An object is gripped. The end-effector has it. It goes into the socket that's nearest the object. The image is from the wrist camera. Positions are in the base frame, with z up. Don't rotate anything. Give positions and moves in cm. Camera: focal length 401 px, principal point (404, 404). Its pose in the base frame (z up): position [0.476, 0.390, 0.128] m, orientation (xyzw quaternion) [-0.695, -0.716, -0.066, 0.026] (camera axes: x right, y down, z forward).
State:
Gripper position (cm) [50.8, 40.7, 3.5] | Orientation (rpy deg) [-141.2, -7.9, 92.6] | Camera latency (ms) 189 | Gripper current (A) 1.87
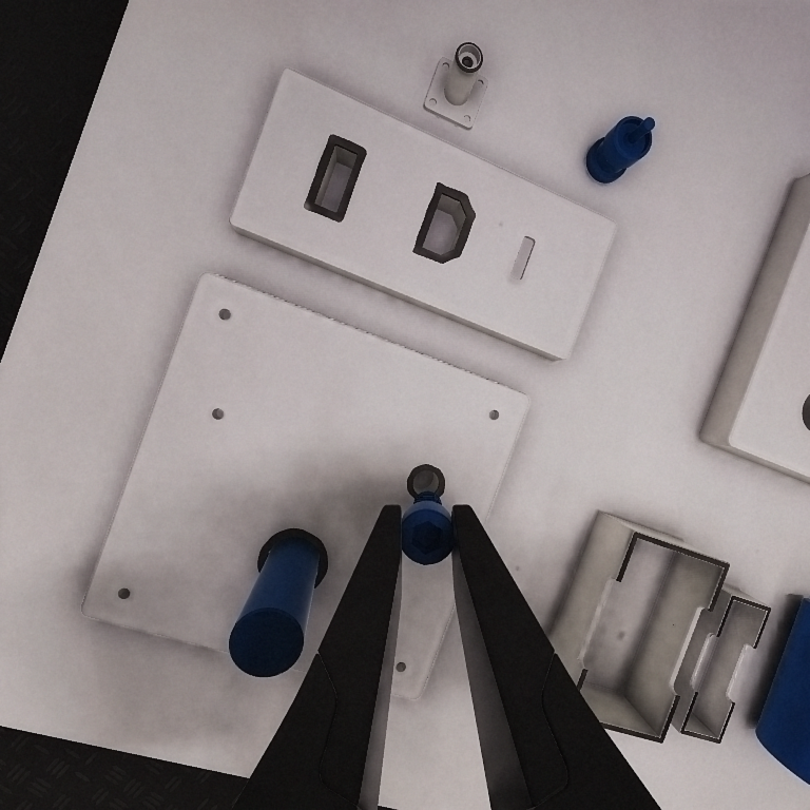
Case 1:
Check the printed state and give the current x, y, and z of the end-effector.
[50.8, 40.7, 3.5]
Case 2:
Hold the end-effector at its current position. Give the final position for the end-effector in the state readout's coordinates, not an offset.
[50.8, 40.7, 3.5]
